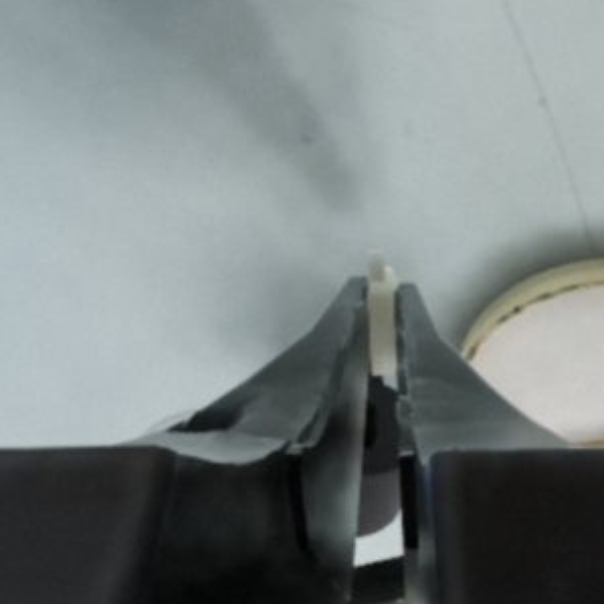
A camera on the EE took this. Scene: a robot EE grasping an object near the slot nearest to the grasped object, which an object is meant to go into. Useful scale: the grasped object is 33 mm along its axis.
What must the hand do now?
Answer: Tilt the object's rear end 9.3° to the right and 8.0° toward the viewer, pivoting on its leading end. Move the object 2.6 mm to the left and 2.2 mm toward the viewer. Then guide it straight in.
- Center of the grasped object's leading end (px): (384, 366)
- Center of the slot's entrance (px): (363, 424)
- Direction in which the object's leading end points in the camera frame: [-0.01, 0.86, 0.51]
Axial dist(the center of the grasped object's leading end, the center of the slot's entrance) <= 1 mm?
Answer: No
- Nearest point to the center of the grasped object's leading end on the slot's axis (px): (372, 370)
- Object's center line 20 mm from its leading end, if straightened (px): (394, 308)
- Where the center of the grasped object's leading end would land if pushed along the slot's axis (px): (374, 419)
